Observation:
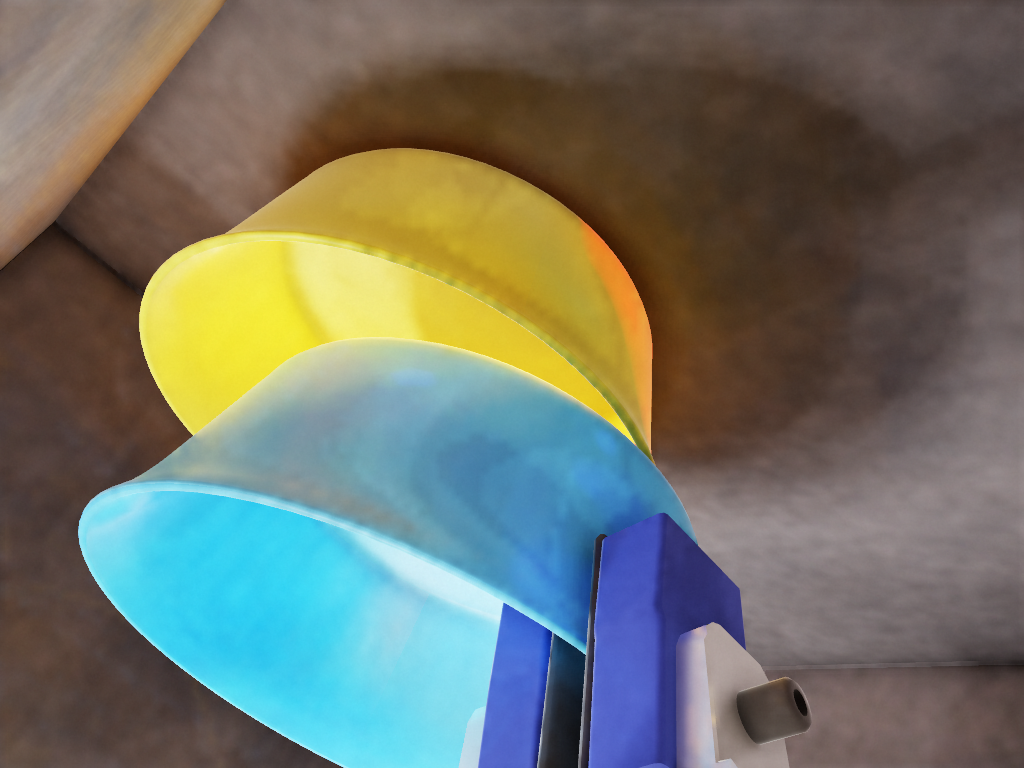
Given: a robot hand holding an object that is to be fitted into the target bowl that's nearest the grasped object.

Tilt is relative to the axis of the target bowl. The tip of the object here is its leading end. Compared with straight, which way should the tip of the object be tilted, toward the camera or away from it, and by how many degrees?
Toward the camera, 2°

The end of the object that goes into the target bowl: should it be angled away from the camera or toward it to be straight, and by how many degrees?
Toward the camera, 2°

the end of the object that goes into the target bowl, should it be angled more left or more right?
left

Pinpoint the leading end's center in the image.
[473, 498]

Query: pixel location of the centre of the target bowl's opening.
[390, 448]

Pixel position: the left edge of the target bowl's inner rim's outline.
[148, 339]

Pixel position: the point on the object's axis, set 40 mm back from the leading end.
[390, 672]

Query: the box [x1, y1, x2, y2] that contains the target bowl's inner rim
[148, 240, 649, 585]

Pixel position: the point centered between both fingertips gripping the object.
[619, 585]

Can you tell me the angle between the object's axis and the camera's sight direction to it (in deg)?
59°

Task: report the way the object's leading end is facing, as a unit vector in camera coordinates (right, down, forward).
[0.34, -0.69, 0.63]

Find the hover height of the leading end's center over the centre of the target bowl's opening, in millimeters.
4.5 mm

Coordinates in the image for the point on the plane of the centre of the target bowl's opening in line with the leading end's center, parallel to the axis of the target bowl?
[480, 481]

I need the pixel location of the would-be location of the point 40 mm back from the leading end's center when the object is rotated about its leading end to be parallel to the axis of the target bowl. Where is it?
[400, 678]
